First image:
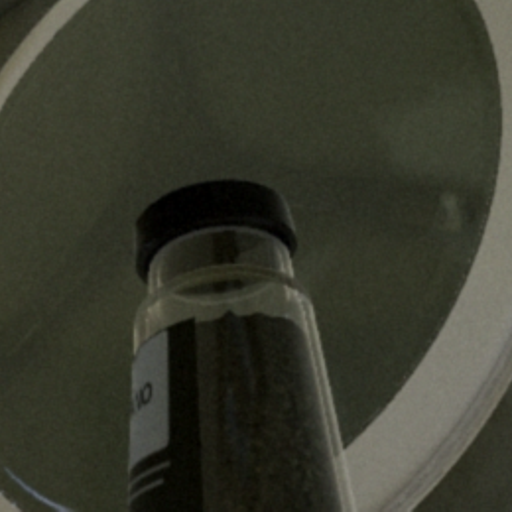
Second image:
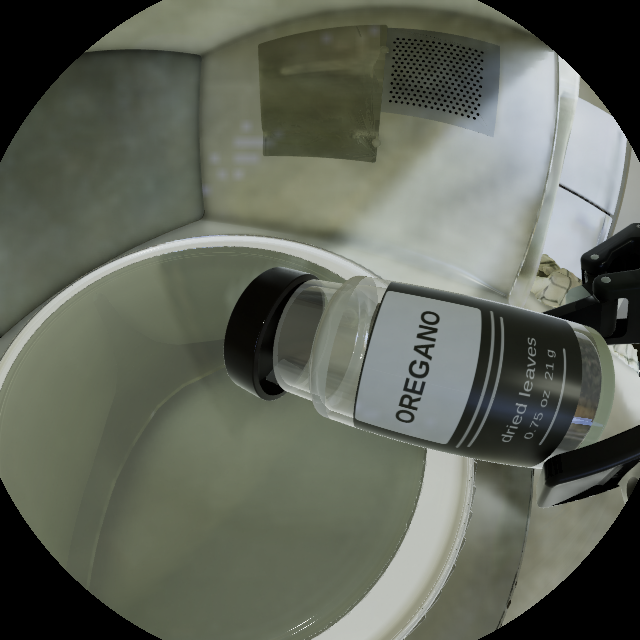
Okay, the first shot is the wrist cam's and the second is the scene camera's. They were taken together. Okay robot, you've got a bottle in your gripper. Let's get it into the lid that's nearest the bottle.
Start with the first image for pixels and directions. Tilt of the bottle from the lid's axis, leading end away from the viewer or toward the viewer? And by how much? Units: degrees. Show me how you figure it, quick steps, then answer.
If it were straight, the bottle would be seen about 64° from end-on
It's seen about 57° from end-on
Its rear end leans 64 - 57 = 7° toward the viewer, so its leading end points away from the viewer
Answer: 7 degrees away
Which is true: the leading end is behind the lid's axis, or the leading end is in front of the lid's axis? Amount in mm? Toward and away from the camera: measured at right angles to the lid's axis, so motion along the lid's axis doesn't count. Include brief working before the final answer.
The first image: leading end at (221, 268), lid at (219, 260)
The second image: leading end at (307, 337), lid at (295, 340)
Let g be the gap along the axis, d the offset away from the first image's camera, and s the offset to the right in the first image
s ≈ 0.2 mm
In the first image it looks 2.3 mm out along the axis: 0.89 g + 0.46 d = 2.3
In the second image it looks -2.4 mm across the axis (down is positive): 0.95 d - 0.31 s = -2.4
Solving: g = 3.9 mm, d = -2.5 mm
Answer: 2.5 mm in front
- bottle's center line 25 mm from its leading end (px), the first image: (229, 359)
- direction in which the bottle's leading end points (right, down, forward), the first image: [-0.15, -0.71, 0.69]
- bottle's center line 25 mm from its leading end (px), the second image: (382, 356)
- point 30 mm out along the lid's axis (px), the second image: (381, 372)
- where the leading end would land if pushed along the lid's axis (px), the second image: (297, 333)
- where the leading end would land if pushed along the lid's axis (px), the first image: (219, 256)
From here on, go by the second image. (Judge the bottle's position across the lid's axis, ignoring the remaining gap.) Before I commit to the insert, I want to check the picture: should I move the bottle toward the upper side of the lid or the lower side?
Move it toward the lower side in the picture.
